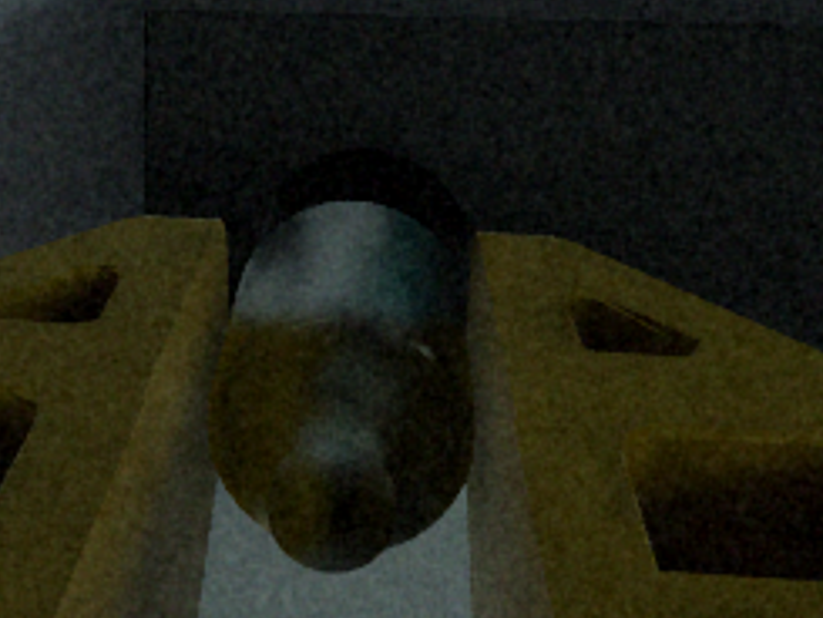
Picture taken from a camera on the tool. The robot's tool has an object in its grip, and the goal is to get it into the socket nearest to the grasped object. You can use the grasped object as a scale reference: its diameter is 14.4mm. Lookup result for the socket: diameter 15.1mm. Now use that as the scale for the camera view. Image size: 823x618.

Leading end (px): [354, 307]
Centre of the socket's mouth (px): [364, 250]
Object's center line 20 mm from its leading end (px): [333, 489]
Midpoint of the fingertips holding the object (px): [347, 300]
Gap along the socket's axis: 17.6 mm
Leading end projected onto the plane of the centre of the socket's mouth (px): [362, 215]
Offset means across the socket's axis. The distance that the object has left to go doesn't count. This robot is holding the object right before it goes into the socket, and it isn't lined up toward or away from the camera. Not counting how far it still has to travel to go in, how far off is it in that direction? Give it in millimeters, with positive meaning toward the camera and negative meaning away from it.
+2.6 mm
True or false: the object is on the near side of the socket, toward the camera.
True
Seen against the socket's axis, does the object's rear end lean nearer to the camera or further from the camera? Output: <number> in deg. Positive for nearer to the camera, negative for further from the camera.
-5
